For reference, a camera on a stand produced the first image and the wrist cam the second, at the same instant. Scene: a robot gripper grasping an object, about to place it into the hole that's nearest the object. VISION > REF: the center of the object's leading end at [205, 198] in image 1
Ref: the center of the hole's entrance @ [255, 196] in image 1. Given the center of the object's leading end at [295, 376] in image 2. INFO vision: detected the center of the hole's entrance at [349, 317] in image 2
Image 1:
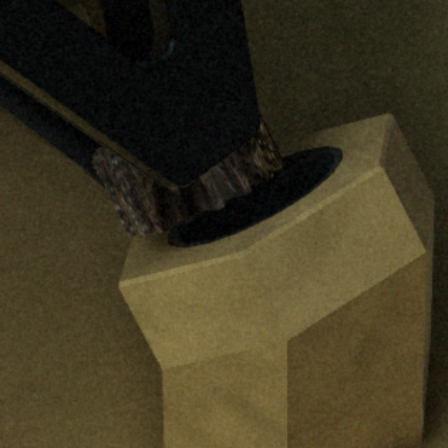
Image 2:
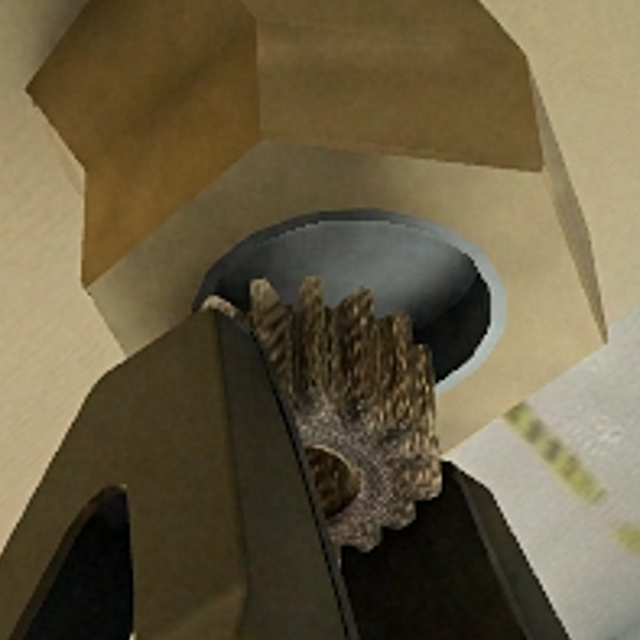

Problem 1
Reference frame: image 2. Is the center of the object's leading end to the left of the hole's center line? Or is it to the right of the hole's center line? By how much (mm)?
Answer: 4.4 mm left
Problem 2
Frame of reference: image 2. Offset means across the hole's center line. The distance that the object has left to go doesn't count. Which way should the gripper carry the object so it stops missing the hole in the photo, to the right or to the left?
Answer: It should carry it to the right.
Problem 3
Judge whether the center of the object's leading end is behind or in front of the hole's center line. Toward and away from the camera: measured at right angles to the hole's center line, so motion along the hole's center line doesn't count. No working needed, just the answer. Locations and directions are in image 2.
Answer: Behind
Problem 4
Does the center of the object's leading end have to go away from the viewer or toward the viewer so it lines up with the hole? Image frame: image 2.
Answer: Toward
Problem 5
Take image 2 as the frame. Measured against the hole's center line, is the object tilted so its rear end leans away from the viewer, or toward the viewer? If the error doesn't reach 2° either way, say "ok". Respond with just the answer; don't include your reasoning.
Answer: Toward
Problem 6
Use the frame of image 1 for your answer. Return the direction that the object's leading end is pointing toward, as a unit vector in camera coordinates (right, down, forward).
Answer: [0.42, 0.88, 0.22]
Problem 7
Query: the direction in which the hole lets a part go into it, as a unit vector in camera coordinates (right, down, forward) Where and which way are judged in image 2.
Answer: [-0.01, -0.71, 0.71]
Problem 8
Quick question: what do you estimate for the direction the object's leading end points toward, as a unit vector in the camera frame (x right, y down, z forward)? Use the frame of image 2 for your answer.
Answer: [0.00, -0.64, 0.76]
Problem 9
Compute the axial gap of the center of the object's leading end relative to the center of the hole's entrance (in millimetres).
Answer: 2.8
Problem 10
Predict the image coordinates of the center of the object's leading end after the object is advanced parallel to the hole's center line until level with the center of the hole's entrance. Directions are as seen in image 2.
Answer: [294, 348]
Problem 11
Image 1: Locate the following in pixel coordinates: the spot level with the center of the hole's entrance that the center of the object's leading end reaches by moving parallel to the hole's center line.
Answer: [216, 218]
